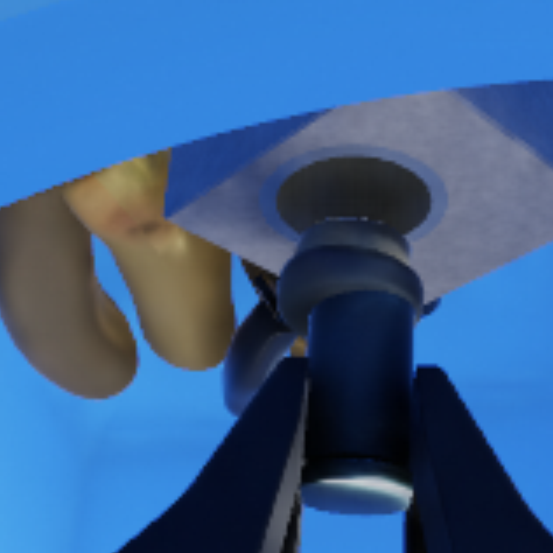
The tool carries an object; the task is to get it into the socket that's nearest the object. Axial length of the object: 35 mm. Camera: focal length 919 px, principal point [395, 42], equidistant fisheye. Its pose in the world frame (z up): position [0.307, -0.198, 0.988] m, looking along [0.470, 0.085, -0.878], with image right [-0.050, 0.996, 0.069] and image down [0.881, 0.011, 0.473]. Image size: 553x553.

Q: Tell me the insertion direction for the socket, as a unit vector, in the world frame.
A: [-0.29, 0.00, -0.96]

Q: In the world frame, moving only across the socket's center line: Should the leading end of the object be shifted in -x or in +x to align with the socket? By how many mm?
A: +x, 0.2 mm
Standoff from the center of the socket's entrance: 6.2 mm
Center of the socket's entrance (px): [353, 204]

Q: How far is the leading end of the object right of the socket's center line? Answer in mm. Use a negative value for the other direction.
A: -0.1
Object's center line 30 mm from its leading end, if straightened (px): [361, 459]

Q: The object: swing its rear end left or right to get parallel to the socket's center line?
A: Right

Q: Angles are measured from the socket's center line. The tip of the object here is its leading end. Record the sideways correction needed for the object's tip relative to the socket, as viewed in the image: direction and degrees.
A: Left, 5°
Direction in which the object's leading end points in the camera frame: [0.03, -0.71, 0.71]
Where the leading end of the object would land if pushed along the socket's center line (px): [353, 203]

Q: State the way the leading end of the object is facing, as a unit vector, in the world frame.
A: [-0.29, 0.08, -0.95]
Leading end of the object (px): [354, 242]
